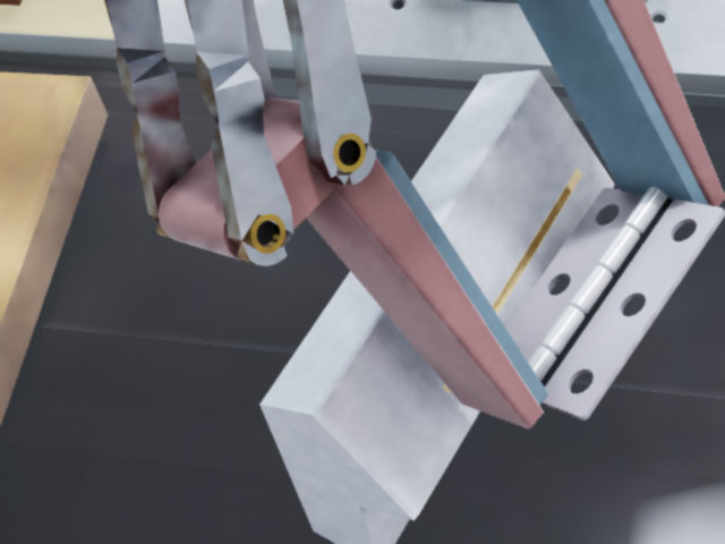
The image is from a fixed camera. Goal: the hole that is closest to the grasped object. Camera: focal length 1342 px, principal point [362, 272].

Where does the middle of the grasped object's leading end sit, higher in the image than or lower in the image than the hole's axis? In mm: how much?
Lower, 0.6 mm
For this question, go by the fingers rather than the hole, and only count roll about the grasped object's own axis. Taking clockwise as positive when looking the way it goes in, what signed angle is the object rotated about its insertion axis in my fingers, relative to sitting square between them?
-9°
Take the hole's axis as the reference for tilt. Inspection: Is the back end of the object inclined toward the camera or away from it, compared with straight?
The back end is inclined 8° toward the camera.
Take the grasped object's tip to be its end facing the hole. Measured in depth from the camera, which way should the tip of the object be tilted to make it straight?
Toward the camera
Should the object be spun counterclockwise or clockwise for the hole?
Clockwise
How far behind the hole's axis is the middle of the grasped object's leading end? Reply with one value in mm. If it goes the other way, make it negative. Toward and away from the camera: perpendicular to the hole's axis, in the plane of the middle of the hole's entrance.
0.5
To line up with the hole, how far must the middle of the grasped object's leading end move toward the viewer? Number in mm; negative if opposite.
0.5
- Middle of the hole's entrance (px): [515, 276]
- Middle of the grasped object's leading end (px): [540, 280]
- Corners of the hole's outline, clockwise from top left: [567, 185], [571, 191], [460, 373], [455, 367]
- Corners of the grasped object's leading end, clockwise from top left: [604, 186], [607, 190], [474, 378], [471, 374]
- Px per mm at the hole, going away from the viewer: 3.2
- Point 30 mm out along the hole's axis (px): [632, 283]
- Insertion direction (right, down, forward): [-0.66, -0.04, 0.75]
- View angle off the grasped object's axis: 42°
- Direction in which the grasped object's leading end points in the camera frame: [-0.54, -0.17, 0.82]
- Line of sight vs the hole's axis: 48°
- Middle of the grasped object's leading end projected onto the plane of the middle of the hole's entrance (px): [516, 279]
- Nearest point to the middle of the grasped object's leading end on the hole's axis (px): [539, 277]
